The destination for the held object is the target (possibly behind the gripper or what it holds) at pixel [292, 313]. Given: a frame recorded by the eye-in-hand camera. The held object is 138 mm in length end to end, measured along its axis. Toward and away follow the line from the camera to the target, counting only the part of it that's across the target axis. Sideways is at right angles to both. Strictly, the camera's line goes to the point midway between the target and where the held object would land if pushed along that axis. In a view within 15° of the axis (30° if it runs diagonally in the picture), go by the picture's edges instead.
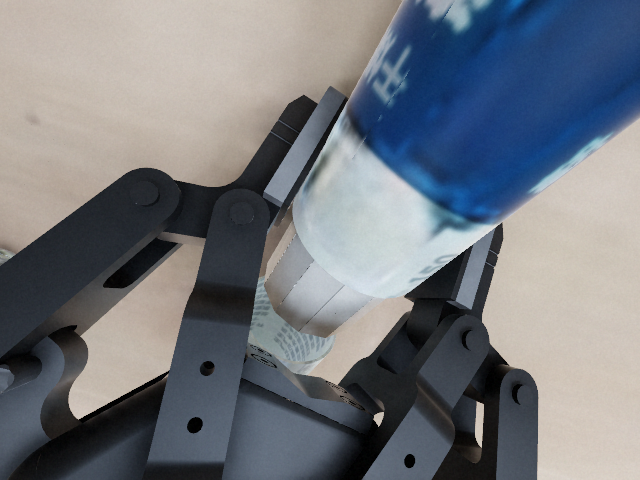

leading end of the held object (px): (313, 287)
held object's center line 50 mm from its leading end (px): (388, 199)
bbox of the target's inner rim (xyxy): [244, 275, 334, 361]
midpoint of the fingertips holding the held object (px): (397, 168)
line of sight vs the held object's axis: 41°
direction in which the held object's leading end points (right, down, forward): [-0.44, 0.61, 0.66]
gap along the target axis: 22.6 mm
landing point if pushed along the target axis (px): (289, 319)
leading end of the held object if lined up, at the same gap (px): (315, 282)
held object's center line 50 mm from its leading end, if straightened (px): (387, 186)
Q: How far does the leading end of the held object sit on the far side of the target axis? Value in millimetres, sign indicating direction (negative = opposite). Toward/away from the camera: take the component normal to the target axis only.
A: -3.2
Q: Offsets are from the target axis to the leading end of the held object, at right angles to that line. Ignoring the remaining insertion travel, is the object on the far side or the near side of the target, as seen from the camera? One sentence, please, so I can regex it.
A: It is on the near side.
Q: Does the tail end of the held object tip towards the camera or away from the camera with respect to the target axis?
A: towards
